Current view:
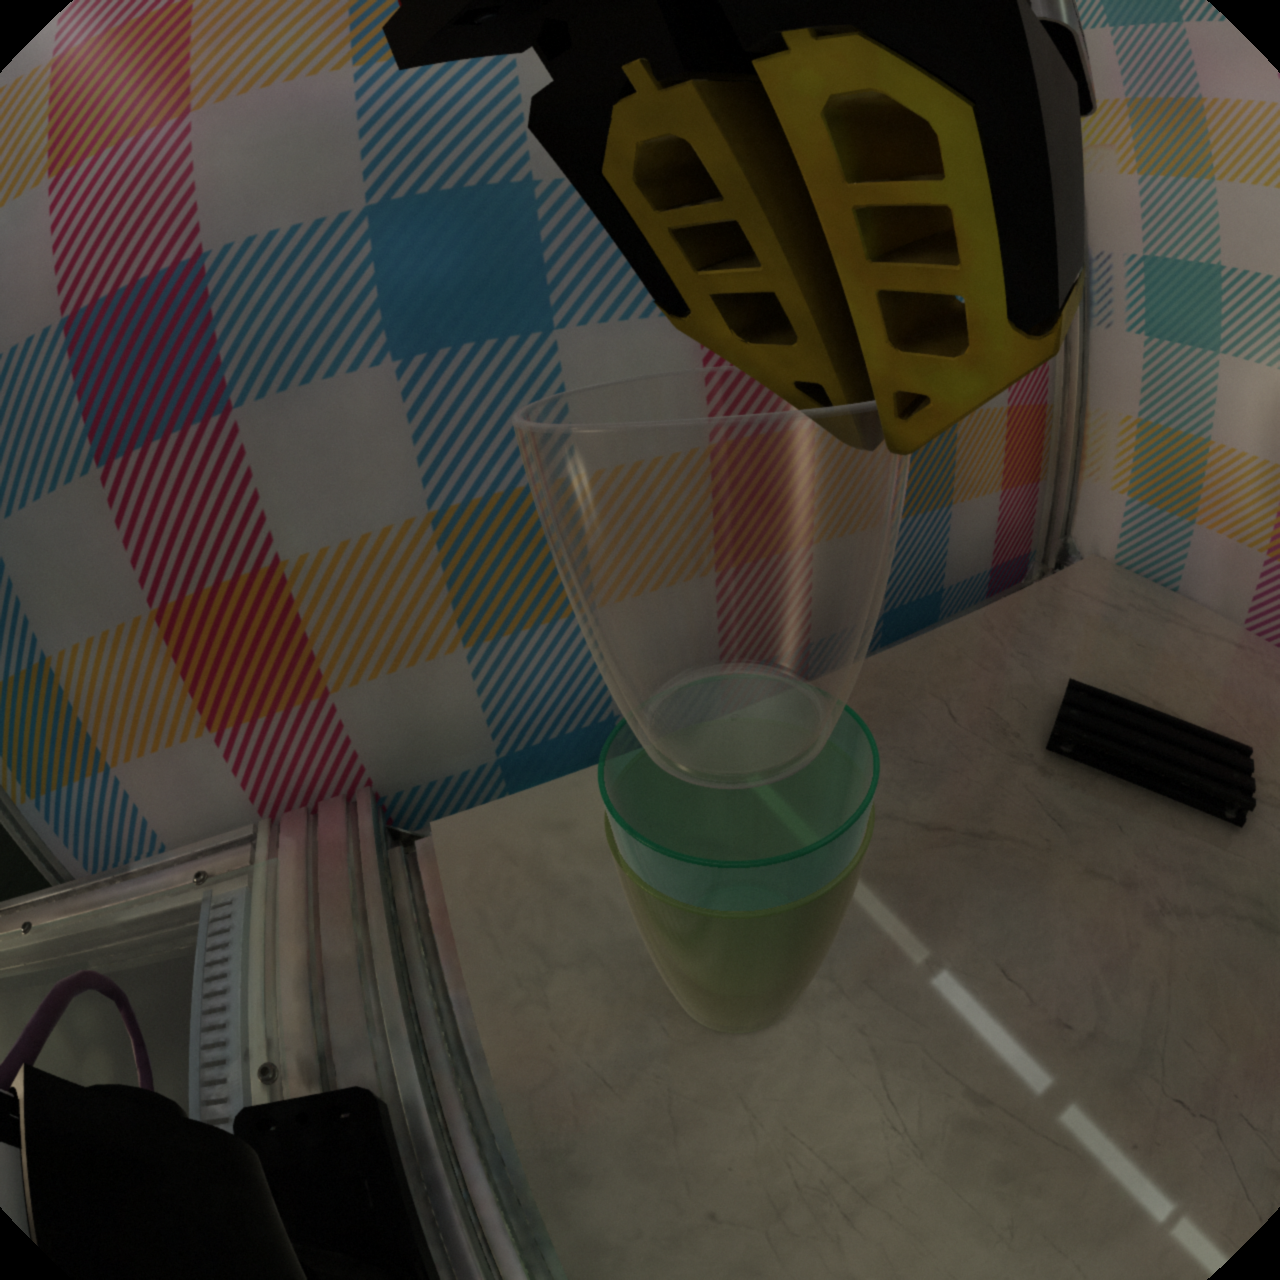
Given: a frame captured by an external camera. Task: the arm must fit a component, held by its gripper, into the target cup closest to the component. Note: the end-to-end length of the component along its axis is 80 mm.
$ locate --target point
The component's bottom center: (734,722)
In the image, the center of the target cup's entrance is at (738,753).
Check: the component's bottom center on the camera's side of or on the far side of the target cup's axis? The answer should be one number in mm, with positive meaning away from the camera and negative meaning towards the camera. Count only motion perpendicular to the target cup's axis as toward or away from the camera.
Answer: -5
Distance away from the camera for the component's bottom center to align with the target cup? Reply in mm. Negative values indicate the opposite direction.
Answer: 5
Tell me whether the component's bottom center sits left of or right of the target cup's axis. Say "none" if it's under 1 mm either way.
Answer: none
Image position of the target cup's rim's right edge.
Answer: (871,747)
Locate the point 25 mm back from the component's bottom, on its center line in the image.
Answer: (730,635)
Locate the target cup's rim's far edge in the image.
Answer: (735,676)
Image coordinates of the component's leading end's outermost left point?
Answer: (639,725)
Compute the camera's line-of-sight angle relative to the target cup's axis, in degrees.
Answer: 48
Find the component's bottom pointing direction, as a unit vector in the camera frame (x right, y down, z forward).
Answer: [0.13, 0.85, 0.51]
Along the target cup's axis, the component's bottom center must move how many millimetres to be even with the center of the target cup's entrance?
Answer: 16 mm
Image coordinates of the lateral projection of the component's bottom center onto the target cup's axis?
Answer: (737,708)
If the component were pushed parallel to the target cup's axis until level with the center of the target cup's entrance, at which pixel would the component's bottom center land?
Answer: (736,767)
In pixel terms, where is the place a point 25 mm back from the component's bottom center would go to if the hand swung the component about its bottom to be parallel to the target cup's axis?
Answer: (731,635)
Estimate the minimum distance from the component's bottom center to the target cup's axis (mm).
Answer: 5
